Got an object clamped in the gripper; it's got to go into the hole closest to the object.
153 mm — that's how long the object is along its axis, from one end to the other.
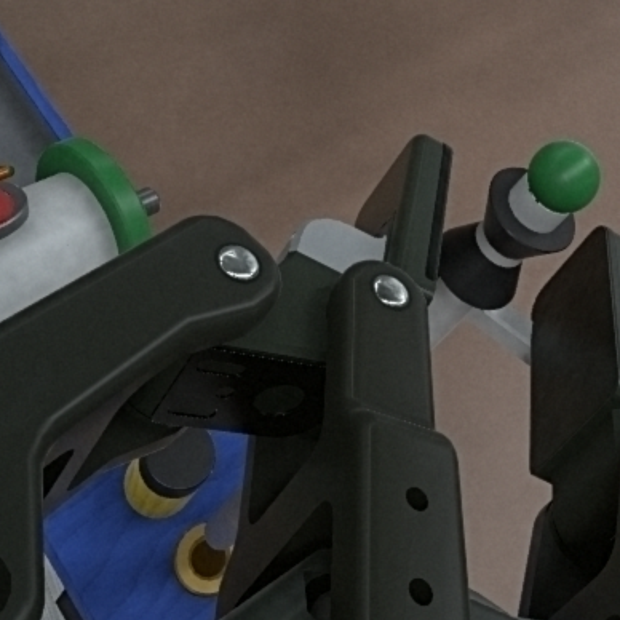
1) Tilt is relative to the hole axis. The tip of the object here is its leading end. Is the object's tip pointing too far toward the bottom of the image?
Yes

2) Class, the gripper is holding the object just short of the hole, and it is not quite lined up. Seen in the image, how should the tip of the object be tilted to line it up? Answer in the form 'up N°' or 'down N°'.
up 4.3°

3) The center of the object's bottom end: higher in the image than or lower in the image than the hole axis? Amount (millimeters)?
Higher, 1.4 mm

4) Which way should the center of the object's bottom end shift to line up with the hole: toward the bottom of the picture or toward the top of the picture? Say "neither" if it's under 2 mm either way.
neither

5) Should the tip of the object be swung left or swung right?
It should be swung right.
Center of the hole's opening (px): (209, 557)
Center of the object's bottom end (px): (217, 535)
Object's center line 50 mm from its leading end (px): (303, 446)
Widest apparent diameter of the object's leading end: 33 px
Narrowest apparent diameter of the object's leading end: 30 px
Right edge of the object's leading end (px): (232, 537)

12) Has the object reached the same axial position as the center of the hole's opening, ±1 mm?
No
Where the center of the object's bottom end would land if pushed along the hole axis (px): (203, 550)
